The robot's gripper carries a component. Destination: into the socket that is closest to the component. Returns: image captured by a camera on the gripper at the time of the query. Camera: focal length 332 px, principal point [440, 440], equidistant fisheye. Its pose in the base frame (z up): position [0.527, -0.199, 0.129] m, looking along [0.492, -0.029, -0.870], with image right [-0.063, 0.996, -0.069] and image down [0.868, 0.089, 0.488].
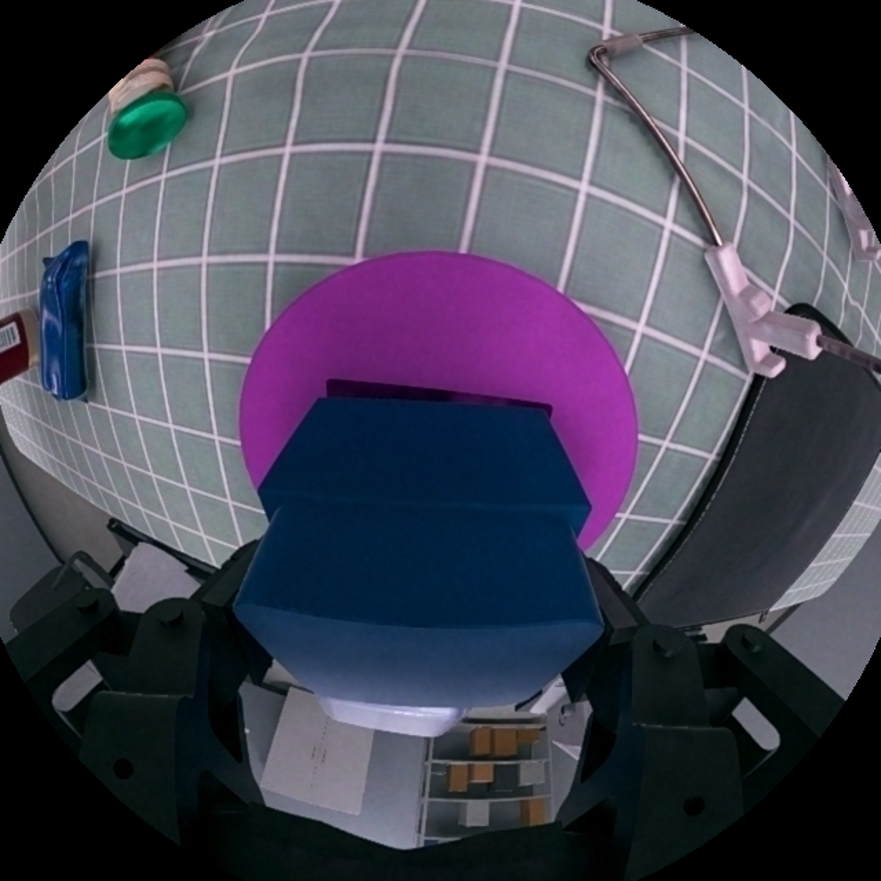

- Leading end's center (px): [426, 490]
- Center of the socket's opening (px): [429, 484]
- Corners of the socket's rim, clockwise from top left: [325, 378], [554, 404], [506, 560], [340, 538]
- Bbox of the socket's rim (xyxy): [325, 378, 554, 560]
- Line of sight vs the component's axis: 42°
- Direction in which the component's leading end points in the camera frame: [0.01, -0.55, 0.84]
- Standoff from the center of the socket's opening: 5 mm
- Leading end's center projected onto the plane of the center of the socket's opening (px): [427, 482]
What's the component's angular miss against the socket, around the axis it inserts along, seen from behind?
2 degrees counterclockwise
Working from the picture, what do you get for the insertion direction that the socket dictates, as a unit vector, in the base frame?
[0.00, 0.00, -1.00]
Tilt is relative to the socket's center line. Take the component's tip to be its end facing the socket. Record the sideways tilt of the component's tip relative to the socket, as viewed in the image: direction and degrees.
Left, 4°
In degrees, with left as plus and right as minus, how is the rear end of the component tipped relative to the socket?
-4°
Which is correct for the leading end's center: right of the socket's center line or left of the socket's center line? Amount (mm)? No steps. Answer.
1 mm left
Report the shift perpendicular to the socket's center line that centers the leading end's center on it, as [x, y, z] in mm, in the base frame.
[1.0, 0.5, 0.0]
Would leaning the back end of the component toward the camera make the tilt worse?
No
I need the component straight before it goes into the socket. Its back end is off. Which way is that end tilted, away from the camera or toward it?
Away from the camera.
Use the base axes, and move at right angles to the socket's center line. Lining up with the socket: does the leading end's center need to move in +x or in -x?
+x
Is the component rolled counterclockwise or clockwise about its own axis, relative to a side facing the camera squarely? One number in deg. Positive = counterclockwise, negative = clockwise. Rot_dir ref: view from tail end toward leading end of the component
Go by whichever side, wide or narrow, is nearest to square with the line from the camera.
1
